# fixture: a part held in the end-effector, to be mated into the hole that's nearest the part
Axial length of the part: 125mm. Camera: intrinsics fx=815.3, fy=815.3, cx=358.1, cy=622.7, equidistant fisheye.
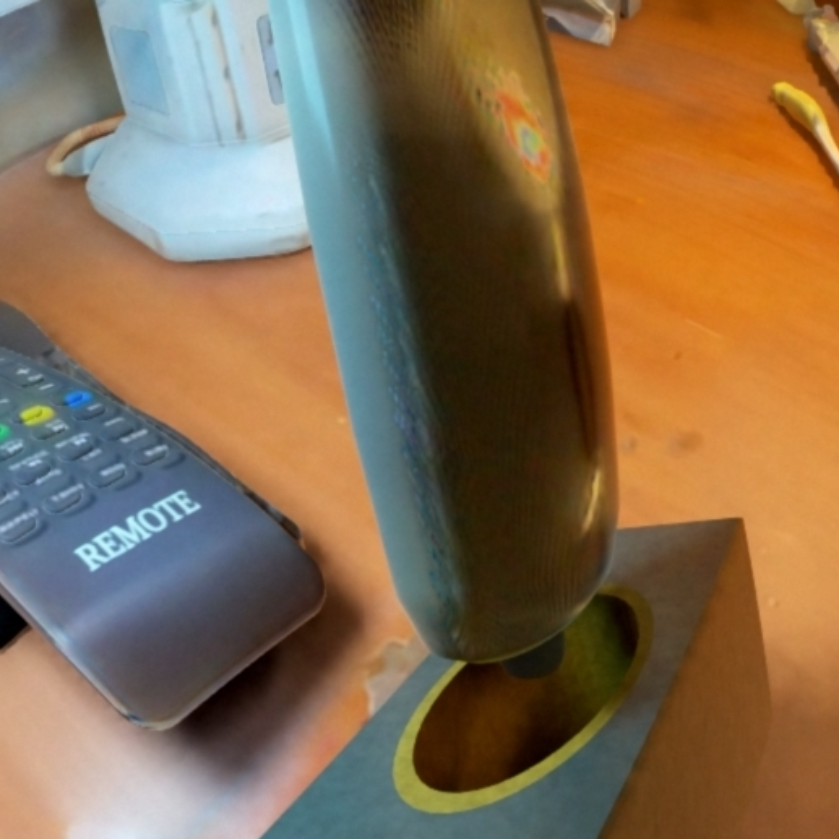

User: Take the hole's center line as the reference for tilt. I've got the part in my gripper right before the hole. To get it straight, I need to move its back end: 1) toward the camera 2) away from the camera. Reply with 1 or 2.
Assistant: 2
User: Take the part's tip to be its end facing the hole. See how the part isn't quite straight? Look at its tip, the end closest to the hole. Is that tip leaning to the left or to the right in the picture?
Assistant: Left
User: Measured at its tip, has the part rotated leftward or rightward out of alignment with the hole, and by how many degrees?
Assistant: Leftward, 9°
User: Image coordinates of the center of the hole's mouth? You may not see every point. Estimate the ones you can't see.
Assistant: (532, 678)
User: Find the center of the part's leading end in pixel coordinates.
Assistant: (532, 663)
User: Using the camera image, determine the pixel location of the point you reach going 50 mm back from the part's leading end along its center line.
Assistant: (456, 181)
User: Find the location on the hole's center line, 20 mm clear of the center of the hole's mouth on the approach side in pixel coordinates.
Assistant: (479, 509)
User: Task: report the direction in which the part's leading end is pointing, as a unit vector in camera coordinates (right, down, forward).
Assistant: [0.20, 0.88, 0.43]
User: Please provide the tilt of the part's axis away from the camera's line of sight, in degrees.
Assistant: 60°
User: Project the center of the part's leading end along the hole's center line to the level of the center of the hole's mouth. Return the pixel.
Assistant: (536, 675)
